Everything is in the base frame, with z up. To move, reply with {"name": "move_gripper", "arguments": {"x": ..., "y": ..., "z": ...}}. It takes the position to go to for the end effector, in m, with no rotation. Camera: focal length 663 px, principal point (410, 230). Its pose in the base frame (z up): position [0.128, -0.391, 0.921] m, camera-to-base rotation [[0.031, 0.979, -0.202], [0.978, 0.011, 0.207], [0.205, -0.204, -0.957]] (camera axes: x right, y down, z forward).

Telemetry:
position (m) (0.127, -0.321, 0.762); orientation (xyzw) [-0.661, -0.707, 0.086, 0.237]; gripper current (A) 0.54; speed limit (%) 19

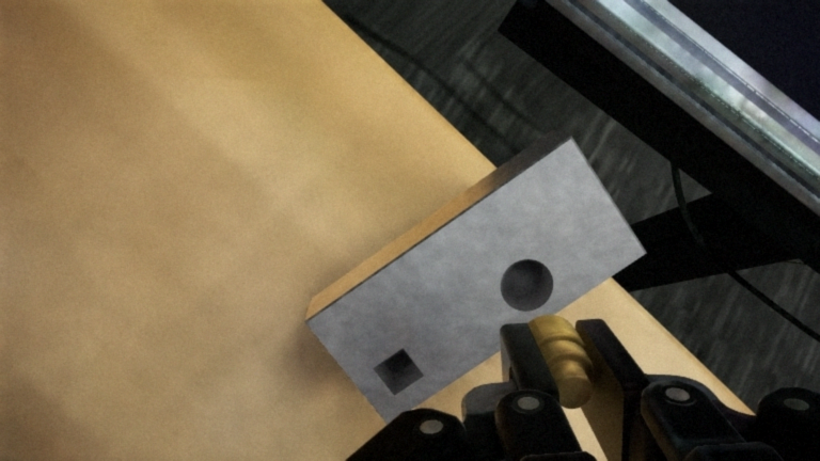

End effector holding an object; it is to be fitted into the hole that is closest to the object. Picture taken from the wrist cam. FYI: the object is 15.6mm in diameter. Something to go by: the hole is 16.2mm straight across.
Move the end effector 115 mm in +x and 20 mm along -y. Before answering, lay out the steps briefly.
Now at (0.127, -0.321, 0.762)
Move by (0.115, -0.020, 0.000)
x: 0.127 + 0.115 = 0.242
y: -0.321 - 0.020 = -0.341
z: 0.762 + 0.000 = 0.762
Answer: {"name": "move_gripper", "arguments": {"x": 0.242, "y": -0.341, "z": 0.762}}
